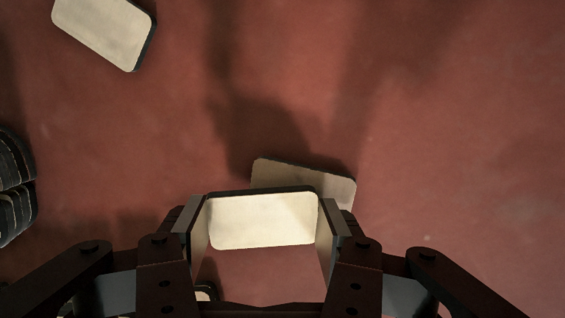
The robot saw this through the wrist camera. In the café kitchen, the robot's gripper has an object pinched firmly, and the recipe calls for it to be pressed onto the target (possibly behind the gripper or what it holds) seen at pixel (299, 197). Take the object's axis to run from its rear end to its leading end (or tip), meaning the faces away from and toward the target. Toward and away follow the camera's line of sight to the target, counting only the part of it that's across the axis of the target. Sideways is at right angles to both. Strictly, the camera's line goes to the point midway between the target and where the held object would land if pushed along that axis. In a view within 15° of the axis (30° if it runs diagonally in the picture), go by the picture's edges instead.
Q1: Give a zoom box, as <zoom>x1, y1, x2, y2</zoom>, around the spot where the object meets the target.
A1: <zoom>170, 58, 430, 318</zoom>
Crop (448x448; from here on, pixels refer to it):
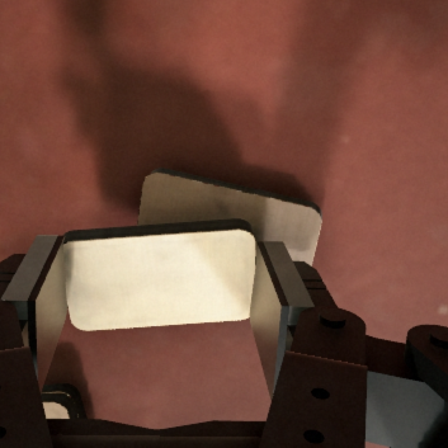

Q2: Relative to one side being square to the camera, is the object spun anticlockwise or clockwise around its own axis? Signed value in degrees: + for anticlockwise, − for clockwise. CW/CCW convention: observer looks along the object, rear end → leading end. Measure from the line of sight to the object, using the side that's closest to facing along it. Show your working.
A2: Across its leading end, its midline runs from (66, 277) to (253, 263)
Square to the camera, that would run from (65, 268) to (253, 272)
So it's rolled about 7° anticlockwise
Final answer: 7

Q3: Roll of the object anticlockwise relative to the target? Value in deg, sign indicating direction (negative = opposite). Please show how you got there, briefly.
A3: Across its leading end, its midline runs from (66, 277) to (253, 263)
Matched to the target, that would run from (65, 261) to (252, 278)
So it's rolled about 12° anticlockwise
Final answer: 12

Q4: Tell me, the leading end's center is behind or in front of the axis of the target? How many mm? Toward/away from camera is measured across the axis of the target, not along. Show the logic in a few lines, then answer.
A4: Leading end at (160, 270), target at (223, 239)
Gap along the axis ≈ 11.5 mm
Pushed straight on, it lands at (172, 253)
Its miss has a component of 38.0 px away from the viewer
Scale that way ≈ 3.38 px/mm
Offset = 38.0 / 3.38 = 11.2 mm
Final answer: 11.2 mm behind

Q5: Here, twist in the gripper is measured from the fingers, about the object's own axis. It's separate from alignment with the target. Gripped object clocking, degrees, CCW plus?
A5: +7°

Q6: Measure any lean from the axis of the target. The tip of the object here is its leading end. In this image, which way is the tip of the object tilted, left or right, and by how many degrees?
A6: Left, 20 degrees

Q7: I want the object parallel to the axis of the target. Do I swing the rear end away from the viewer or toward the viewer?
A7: toward
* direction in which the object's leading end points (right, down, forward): [-0.03, -0.50, 0.87]
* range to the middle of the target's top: 16.5 cm
